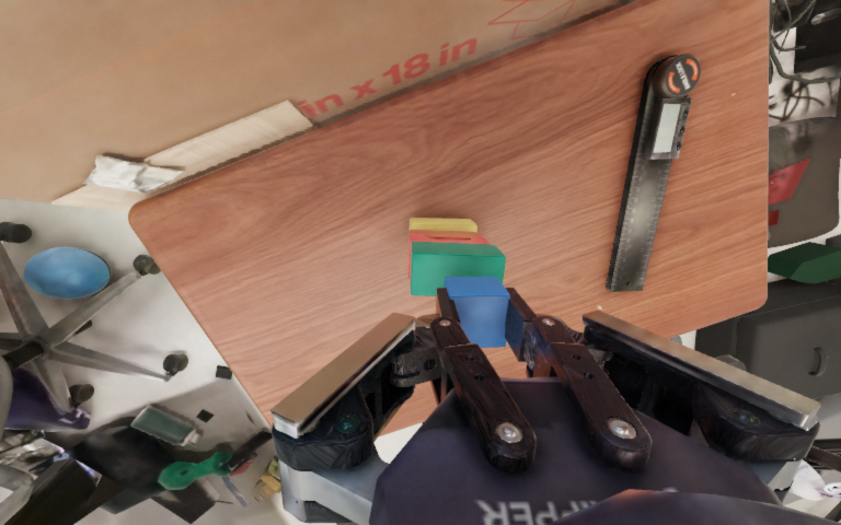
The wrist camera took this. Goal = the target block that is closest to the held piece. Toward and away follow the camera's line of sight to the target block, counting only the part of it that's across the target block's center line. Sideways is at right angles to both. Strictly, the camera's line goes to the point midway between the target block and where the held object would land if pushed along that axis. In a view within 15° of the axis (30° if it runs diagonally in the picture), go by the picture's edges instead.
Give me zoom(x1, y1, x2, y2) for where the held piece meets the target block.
zoom(350, 170, 560, 380)
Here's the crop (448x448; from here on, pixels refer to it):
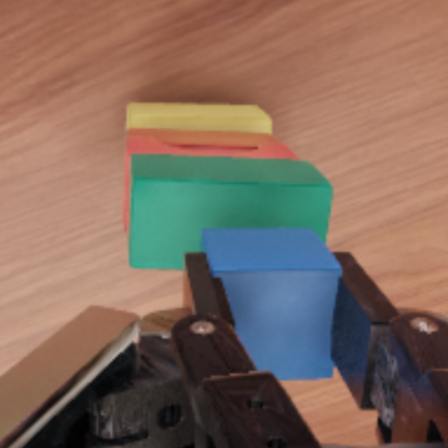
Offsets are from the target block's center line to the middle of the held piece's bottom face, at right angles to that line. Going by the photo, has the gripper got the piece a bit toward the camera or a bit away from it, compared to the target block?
A bit away from the camera, 8.0 mm.
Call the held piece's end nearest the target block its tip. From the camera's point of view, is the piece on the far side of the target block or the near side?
The far side
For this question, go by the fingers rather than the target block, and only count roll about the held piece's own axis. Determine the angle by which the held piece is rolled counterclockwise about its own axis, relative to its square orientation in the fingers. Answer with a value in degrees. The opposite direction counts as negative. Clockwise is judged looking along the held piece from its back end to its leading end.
0
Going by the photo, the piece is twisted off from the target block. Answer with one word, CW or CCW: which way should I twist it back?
CW
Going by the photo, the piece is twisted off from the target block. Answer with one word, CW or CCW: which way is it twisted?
CCW
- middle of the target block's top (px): (230, 227)
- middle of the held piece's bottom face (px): (254, 277)
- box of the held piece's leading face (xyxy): [197, 227, 312, 325]
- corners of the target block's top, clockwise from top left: (132, 177), (335, 184), (322, 274), (128, 270)
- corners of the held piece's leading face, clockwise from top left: (200, 227), (312, 227), (305, 323), (197, 325)
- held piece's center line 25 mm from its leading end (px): (272, 319)
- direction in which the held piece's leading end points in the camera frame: [-0.03, -0.29, 0.96]
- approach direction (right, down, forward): [-0.06, -0.32, 0.95]
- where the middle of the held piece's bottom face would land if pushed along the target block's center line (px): (240, 250)
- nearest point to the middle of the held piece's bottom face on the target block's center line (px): (242, 252)
